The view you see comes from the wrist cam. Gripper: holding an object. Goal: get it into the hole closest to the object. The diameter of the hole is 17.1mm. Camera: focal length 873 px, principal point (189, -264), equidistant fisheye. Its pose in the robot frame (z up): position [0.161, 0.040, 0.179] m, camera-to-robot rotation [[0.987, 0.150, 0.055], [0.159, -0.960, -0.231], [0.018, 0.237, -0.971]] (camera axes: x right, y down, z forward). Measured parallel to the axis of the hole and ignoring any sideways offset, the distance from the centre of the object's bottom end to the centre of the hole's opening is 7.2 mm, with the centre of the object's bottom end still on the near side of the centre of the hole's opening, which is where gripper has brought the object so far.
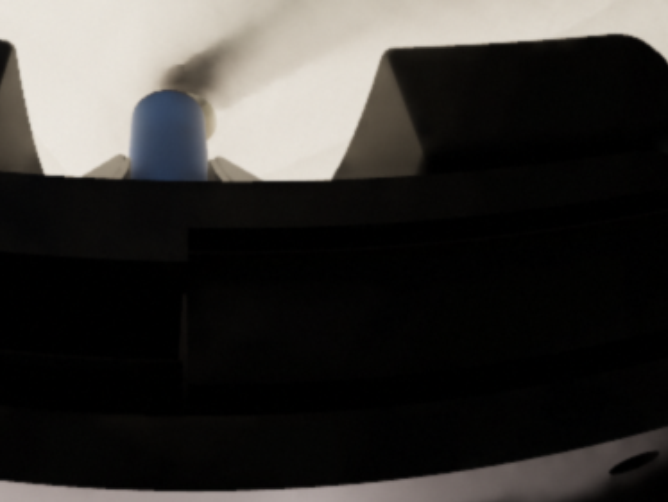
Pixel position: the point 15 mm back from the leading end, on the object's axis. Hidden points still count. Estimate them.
(168, 155)
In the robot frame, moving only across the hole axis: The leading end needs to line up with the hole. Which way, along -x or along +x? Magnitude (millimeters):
3.4 mm +x
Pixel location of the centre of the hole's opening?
(179, 122)
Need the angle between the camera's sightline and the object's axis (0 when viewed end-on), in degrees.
30
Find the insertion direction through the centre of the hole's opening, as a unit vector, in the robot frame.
[0.00, 0.00, -1.00]
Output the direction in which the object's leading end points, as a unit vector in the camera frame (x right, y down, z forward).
[-0.02, -0.08, 1.00]
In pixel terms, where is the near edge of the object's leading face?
(167, 88)
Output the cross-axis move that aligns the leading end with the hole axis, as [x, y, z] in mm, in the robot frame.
[3.4, -5.9, 0.0]
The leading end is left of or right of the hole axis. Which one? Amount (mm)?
2.4 mm left
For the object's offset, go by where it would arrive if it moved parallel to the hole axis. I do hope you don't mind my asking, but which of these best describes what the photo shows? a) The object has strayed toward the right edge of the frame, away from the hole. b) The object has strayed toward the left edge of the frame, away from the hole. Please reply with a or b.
b
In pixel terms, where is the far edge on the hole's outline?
(179, 150)
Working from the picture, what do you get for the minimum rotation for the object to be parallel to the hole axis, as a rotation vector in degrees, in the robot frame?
[9, 1, 0]
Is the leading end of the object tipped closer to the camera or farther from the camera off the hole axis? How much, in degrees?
9° farther
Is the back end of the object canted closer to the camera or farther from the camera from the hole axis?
Closer
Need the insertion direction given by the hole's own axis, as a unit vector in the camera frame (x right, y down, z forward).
[-0.02, -0.24, 0.97]
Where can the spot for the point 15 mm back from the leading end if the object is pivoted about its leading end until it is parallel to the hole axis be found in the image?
(168, 165)
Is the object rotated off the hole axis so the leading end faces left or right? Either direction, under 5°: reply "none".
none
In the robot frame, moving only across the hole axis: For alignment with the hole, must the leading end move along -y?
Yes
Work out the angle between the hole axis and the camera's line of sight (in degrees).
39
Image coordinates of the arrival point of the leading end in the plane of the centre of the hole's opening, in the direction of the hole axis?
(168, 100)
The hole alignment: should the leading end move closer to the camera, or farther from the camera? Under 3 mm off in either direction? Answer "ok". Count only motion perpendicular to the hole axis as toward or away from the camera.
Farther
